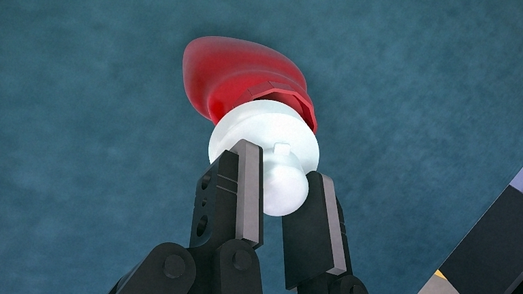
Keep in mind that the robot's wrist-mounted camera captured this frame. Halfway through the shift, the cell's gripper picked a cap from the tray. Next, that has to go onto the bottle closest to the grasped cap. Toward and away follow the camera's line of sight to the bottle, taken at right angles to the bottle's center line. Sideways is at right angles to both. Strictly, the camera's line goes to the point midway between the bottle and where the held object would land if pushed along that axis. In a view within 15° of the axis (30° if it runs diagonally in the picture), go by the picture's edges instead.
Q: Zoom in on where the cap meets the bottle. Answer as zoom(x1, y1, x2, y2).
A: zoom(160, 20, 390, 250)
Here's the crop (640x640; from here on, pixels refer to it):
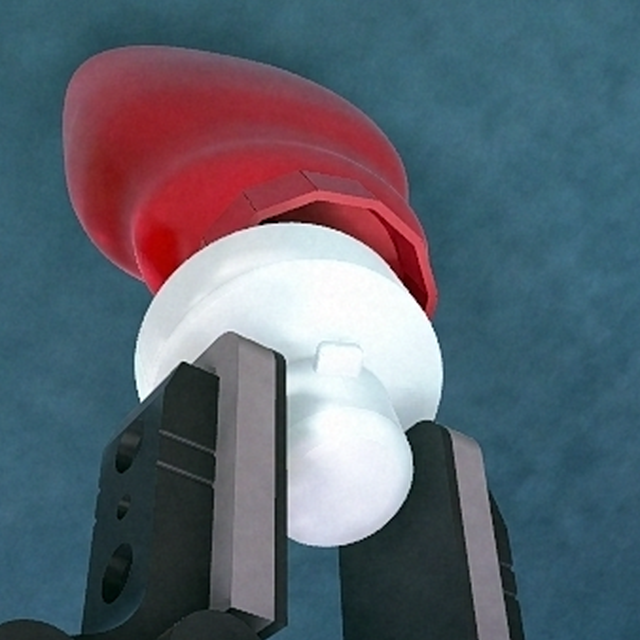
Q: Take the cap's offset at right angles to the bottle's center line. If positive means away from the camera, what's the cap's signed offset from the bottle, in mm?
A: +1.0 mm
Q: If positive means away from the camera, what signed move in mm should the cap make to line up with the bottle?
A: -1.0 mm
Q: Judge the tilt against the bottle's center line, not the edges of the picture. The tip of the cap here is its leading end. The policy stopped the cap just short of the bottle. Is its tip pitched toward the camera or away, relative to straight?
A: Its tip is pitched toward the camera.
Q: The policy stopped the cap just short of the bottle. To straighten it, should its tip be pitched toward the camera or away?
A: Its tip should be pitched away from the camera.
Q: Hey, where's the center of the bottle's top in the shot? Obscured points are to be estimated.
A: (321, 309)
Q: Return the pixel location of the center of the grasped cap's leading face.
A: (276, 353)
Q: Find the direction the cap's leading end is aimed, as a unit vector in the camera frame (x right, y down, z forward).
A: [-0.23, -0.46, 0.86]
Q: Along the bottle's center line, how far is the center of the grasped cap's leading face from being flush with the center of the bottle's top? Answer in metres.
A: 0.0041 m
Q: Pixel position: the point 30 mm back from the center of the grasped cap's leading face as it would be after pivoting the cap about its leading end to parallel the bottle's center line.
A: (319, 443)
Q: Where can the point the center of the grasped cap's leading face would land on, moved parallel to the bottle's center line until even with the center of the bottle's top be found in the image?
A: (271, 343)
